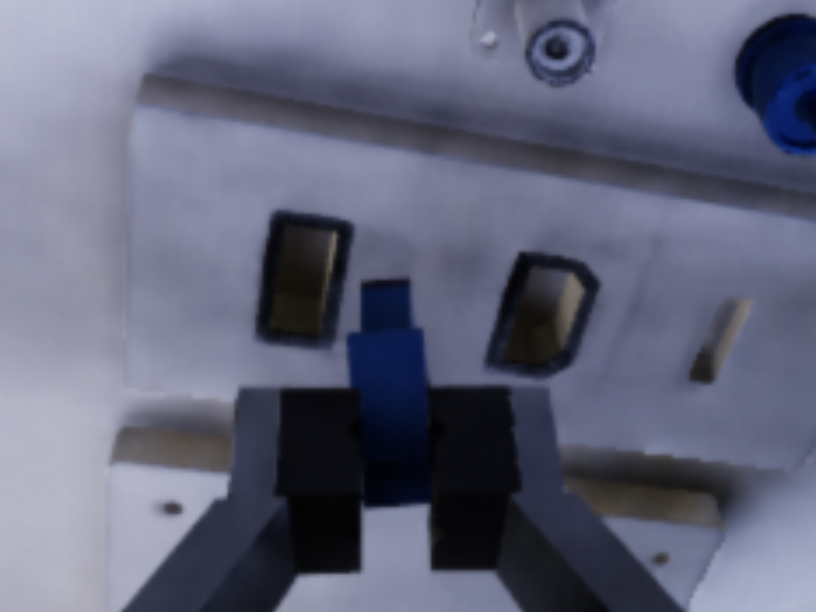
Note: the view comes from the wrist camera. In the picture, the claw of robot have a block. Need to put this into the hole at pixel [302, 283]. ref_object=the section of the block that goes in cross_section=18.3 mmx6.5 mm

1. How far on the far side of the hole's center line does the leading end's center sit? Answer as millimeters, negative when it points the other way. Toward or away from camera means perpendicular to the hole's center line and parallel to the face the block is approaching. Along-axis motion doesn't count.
-2.9
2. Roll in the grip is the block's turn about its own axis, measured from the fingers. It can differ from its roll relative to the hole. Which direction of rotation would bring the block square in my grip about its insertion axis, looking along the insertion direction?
Clockwise
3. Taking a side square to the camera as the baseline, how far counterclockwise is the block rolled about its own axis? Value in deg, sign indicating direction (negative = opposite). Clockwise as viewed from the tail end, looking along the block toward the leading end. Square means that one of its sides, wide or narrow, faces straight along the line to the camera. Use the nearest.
+5
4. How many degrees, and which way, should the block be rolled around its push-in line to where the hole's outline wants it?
16° clockwise.
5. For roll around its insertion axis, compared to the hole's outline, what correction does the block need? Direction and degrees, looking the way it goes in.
Clockwise 16°
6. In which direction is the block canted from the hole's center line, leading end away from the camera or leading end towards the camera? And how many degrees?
Towards, 9°
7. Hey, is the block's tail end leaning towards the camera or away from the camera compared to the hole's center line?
Away
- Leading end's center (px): (392, 327)
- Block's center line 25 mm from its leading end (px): (395, 475)
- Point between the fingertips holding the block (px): (394, 407)
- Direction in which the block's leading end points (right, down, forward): [-0.06, -0.77, 0.63]
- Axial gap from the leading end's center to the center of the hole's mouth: 13.4 mm
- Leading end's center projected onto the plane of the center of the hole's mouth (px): (391, 271)
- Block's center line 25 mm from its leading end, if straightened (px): (395, 453)
